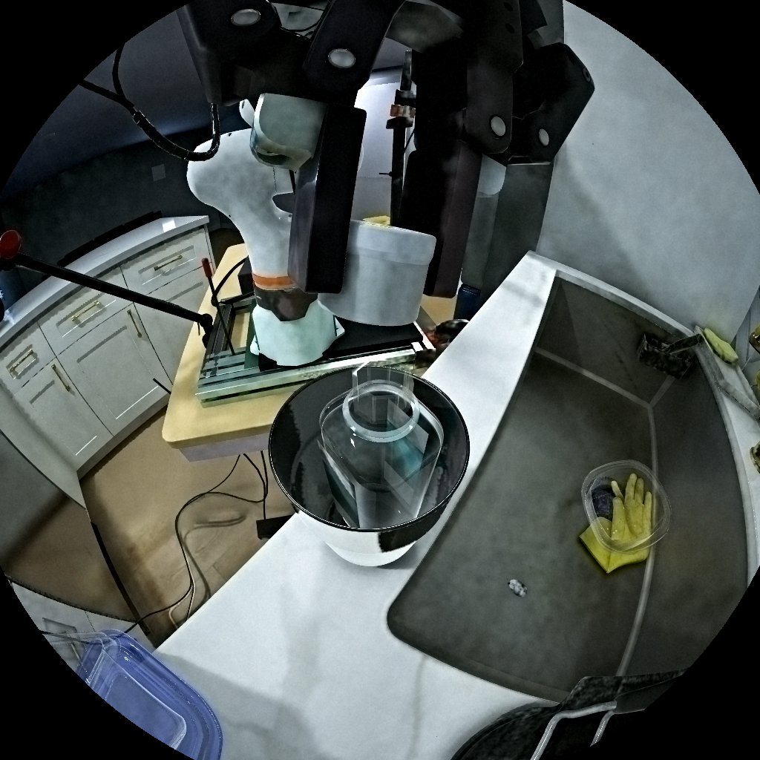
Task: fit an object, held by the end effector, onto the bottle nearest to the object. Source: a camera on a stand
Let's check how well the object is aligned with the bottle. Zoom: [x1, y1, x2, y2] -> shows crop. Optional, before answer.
[200, 180, 500, 480]
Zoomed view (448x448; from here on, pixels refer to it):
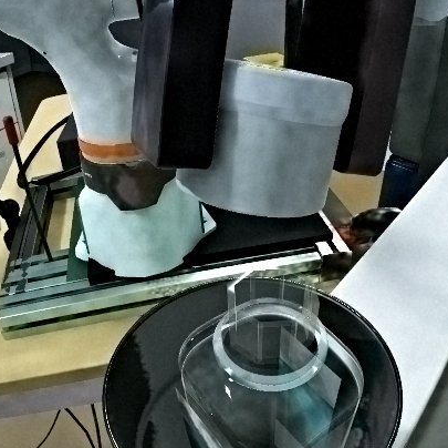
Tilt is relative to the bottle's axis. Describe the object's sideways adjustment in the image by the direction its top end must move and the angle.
Left, 9°
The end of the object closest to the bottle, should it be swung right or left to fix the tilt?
It should be swung right.
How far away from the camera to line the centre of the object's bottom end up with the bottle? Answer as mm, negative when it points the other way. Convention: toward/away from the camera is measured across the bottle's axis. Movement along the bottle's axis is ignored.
1.6
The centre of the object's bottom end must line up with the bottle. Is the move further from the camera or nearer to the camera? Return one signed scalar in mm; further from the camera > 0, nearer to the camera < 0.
1.6
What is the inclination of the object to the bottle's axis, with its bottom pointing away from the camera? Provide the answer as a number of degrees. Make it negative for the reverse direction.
-12
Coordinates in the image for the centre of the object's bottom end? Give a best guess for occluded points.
(250, 188)
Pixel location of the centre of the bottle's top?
(272, 293)
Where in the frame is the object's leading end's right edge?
(323, 202)
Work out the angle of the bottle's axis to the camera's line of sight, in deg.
47
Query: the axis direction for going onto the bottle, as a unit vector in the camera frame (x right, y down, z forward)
[-0.02, 0.73, 0.69]
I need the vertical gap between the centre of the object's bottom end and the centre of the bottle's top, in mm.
23.1
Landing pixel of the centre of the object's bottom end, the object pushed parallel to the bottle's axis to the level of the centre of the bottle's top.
(251, 298)
